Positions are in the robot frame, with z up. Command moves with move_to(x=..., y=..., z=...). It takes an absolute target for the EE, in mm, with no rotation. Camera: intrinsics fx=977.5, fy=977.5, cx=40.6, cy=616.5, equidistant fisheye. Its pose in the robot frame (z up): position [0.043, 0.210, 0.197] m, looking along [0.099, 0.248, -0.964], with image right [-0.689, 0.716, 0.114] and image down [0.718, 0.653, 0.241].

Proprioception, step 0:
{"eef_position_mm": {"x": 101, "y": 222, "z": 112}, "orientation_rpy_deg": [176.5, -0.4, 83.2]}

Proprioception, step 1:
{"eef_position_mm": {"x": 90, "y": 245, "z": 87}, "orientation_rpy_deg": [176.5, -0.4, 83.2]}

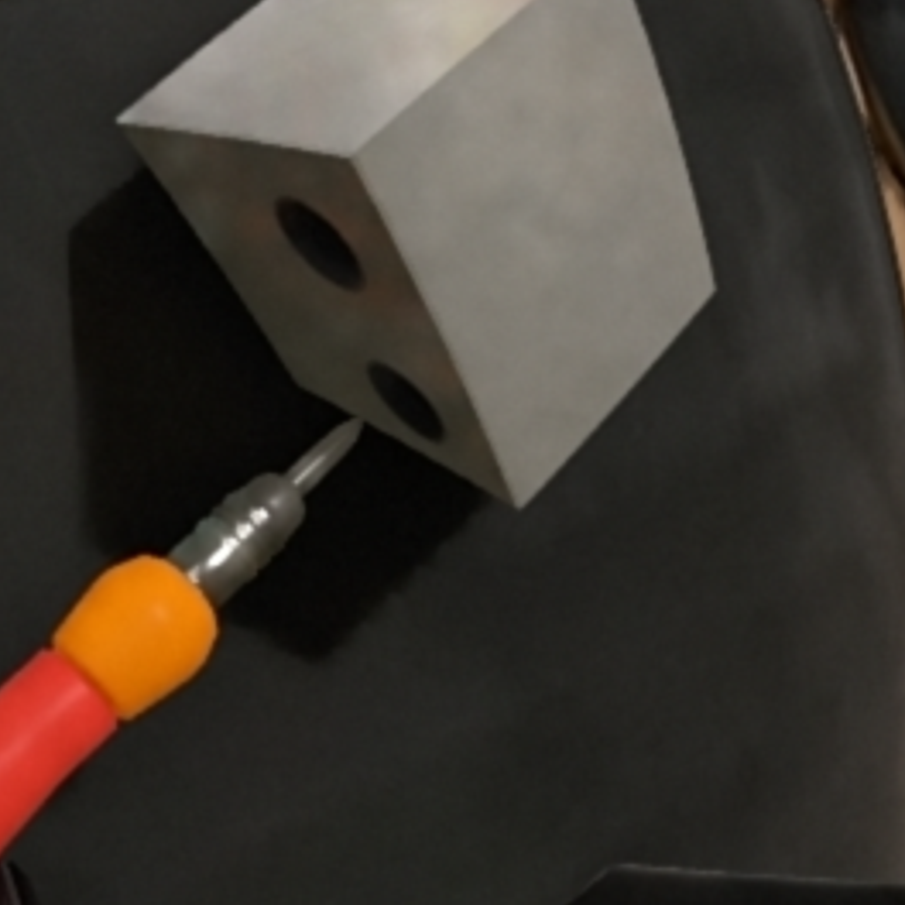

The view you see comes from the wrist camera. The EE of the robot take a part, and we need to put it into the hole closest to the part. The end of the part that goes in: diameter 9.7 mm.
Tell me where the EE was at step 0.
{"x": 101, "y": 222, "z": 112}
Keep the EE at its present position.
move_to(x=90, y=245, z=87)
